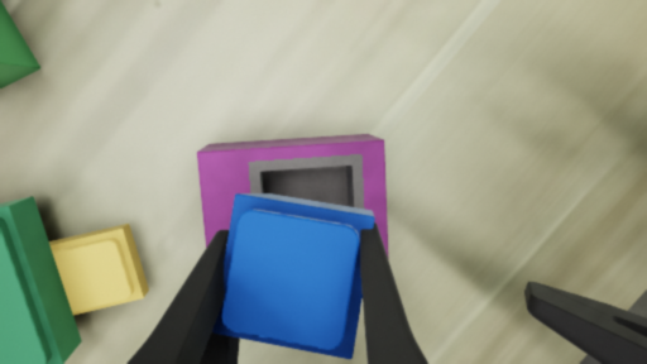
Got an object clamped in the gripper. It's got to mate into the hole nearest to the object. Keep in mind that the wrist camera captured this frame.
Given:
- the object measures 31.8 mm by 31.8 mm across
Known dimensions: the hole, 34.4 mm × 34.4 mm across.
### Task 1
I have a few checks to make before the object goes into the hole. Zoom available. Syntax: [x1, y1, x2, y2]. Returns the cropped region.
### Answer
[190, 44, 510, 364]
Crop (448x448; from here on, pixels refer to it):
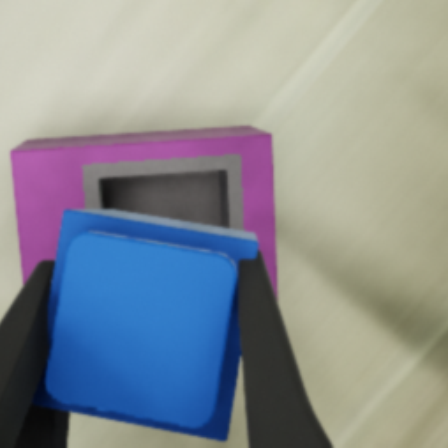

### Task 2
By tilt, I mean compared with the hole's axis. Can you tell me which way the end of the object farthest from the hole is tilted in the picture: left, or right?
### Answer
Left

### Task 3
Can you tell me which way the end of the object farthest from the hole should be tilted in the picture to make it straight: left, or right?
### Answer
Right

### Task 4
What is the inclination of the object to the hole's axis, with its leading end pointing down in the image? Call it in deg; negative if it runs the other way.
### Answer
11

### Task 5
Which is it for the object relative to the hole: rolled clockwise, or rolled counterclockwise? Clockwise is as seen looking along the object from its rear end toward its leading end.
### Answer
clockwise

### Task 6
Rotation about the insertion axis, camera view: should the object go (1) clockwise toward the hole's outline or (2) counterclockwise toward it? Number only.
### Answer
2
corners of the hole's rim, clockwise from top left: (97,178), (227,169), (232,293), (107,303)
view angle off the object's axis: 9°

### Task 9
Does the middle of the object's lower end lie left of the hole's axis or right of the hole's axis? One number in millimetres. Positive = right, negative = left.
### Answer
-2

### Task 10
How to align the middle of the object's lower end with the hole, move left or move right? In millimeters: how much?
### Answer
2 mm right
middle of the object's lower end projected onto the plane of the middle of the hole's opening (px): (160,249)

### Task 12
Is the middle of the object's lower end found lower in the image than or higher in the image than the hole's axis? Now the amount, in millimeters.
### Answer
3 mm lower

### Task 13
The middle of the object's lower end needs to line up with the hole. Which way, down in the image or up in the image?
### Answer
up
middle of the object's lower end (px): (170,294)
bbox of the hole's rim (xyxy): [97, 169, 232, 303]
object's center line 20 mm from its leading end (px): (158,307)
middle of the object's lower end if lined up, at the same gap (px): (178,279)

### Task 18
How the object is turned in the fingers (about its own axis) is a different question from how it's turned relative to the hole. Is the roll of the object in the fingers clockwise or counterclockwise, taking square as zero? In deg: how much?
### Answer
11° clockwise
